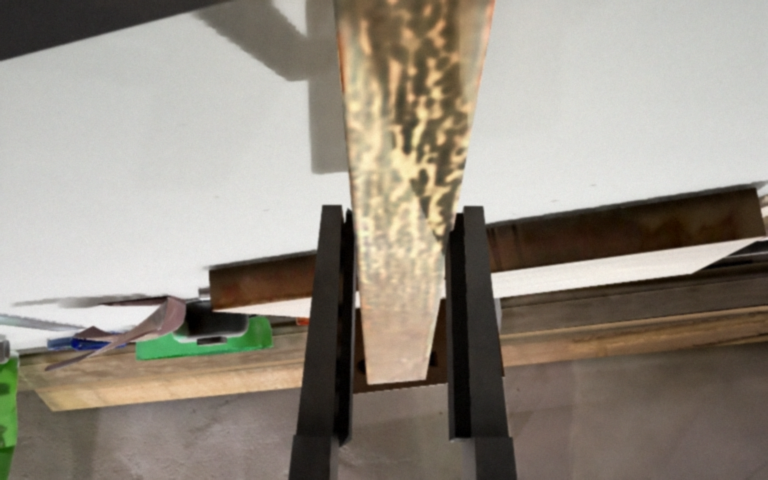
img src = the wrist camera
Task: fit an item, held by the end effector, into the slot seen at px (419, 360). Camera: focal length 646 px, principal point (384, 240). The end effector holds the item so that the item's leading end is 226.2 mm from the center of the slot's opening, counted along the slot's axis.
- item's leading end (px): (395, 374)
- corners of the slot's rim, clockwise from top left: (399, 355), (436, 351), (438, 366), (401, 370)
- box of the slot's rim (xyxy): [399, 351, 438, 370]
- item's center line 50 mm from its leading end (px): (398, 321)
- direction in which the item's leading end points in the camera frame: [0.00, 0.48, 0.88]
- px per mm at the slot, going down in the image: 1.5
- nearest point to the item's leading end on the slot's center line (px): (446, 369)
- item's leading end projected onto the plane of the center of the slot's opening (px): (393, 363)
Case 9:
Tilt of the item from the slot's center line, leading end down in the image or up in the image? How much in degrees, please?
down, 19 degrees
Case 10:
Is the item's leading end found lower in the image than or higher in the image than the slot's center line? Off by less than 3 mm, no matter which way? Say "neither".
neither
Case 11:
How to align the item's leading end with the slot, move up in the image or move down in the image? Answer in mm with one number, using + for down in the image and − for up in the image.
-1.8
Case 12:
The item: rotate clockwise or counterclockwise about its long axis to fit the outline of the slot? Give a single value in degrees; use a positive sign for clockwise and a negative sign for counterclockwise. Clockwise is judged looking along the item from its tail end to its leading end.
-1
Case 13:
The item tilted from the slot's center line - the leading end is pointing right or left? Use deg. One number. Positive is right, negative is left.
-1
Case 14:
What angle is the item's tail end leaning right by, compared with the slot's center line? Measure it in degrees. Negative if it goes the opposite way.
1
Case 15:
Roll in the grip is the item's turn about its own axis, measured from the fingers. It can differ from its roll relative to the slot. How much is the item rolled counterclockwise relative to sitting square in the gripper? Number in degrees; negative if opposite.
6
